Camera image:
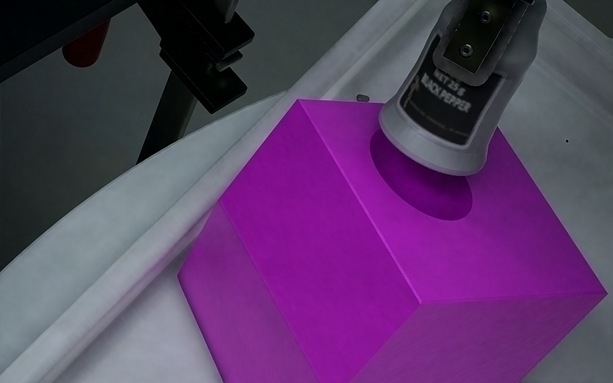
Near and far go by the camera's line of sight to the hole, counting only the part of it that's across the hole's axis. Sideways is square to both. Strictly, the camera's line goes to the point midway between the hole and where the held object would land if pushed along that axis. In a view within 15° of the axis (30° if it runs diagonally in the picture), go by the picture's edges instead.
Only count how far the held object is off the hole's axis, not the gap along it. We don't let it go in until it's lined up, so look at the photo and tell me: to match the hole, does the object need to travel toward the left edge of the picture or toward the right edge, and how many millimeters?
Toward the right edge, 5 mm

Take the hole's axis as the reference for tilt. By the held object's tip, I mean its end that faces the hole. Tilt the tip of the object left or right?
Left

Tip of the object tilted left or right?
Right

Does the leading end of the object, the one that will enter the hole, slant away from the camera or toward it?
toward

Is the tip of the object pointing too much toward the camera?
Yes
